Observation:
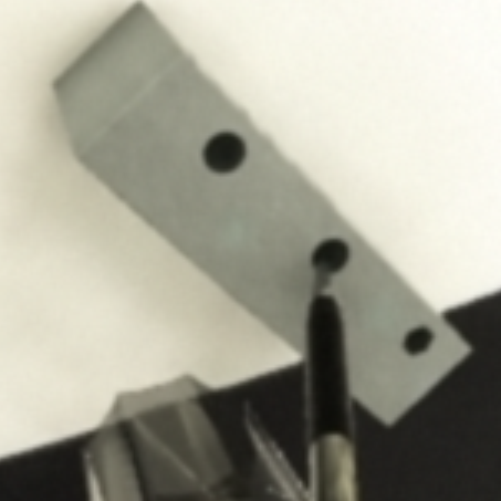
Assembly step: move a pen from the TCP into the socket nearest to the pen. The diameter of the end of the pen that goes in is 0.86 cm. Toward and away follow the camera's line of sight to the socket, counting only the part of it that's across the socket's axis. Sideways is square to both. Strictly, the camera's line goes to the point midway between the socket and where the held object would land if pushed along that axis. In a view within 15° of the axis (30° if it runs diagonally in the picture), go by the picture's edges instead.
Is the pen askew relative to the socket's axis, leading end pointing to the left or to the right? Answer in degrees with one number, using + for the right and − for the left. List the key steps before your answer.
Leading end at [322, 263]
50 mm back along its center line: [328, 389]
If it were straight, that would be at [409, 376]
The difference has a component of 71.3 px to the left
At about 4.97 px/mm, that's 71.3 / 4.97 = 14.3 mm
Its back end leans asin(14.3 / 50) = 17° that way, so its leading end points to the right
Answer: 17
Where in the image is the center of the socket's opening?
[330, 256]
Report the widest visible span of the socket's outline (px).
40
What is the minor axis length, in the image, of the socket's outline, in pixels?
33
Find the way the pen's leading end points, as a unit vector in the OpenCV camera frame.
[-0.05, -0.40, 0.91]
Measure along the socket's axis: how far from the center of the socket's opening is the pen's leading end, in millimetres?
2.6 mm
